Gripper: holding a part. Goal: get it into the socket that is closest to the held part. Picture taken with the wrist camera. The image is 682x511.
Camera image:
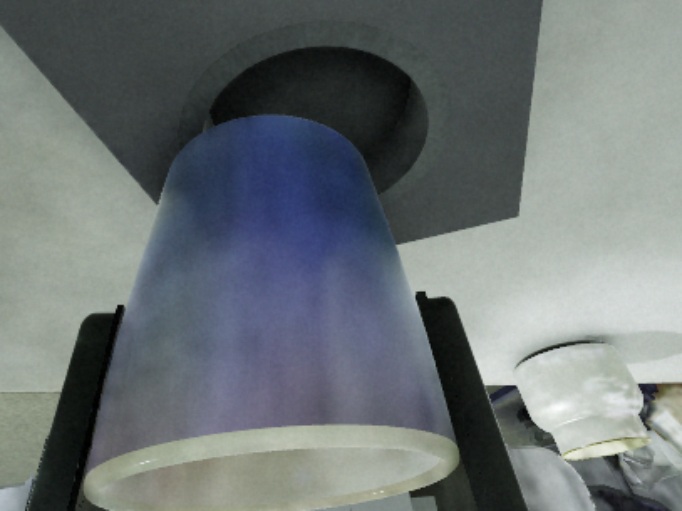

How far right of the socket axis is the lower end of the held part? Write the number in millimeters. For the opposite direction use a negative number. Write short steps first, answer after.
Leading end at [269, 185], socket at [316, 145]
Gap along the axis ≈ 2.3 mm
Pushed straight in, it lands at [269, 179]
Its miss has a component of 50.4 px left
Scale that way ≈ 3.68 px/mm
Offset = 50.4 / 3.68 = 13.7 mm
So: -13.7
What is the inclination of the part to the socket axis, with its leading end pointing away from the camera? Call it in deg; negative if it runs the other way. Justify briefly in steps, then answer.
If it were straight, the part would be seen about 49° from end-on
It's seen about 49° from end-on
Its back end leans 49 - 49 = 0°
So: 0
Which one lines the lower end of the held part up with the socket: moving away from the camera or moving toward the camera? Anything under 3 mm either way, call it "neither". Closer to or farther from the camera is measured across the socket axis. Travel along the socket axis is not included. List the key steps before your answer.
Leading end at [269, 185], socket at [316, 145]
Gap along the axis ≈ 2.3 mm
Pushed straight in, it lands at [269, 179]
Its miss has a component of 29.5 px away from the camera
Scale that way ≈ 2.57 px/mm
Offset = 29.5 / 2.57 = 11.5 mm
So: toward
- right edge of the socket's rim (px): [427, 134]
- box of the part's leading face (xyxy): [170, 111, 365, 240]
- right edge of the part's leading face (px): [365, 177]
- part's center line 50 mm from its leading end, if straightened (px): [278, 380]
